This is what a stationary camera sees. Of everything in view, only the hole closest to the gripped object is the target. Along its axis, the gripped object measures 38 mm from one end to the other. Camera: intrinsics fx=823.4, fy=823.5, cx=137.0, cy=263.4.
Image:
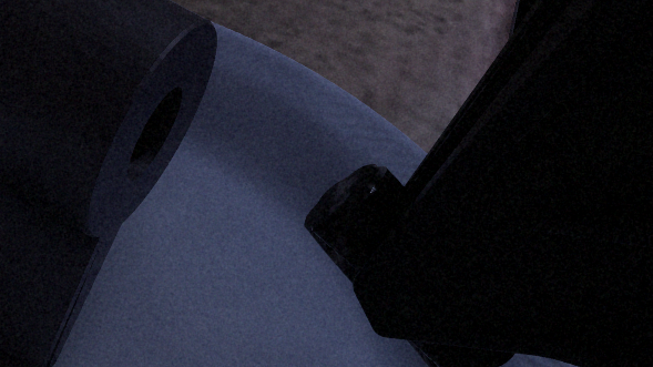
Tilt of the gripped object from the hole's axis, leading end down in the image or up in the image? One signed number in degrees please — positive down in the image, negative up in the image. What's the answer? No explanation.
-18
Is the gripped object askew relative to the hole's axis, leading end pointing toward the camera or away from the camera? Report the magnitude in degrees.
22° toward
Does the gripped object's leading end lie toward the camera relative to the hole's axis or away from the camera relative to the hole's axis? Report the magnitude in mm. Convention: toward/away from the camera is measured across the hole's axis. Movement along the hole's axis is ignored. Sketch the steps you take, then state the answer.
Leading end at (341, 194), hole at (155, 134)
Gap along the axis ≈ 31.3 mm
Pushed straight in, it lands at (177, 103)
Its miss has a component of 4.1 px away from the camera
Scale that way ≈ 1.51 px/mm
Offset = 4.1 / 1.51 = 2.7 mm
=> 2.7 mm away
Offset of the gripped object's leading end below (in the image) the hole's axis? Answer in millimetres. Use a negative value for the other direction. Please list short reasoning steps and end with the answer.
Leading end at (341, 194), hole at (155, 134)
Gap along the axis ≈ 31.3 mm
Pushed straight in, it lands at (177, 103)
Its miss has a component of 38.0 px up in the image
Scale that way ≈ 6.06 px/mm
Offset = 38.0 / 6.06 = 6.3 mm
=> -6.3
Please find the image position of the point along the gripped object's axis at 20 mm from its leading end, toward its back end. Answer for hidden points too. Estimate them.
(417, 281)
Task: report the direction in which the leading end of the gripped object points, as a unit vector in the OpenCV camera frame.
[-0.68, -0.70, -0.22]
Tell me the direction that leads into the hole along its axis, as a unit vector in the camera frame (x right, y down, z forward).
[-0.84, -0.51, 0.20]
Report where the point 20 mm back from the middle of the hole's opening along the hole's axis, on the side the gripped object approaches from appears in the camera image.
(259, 193)
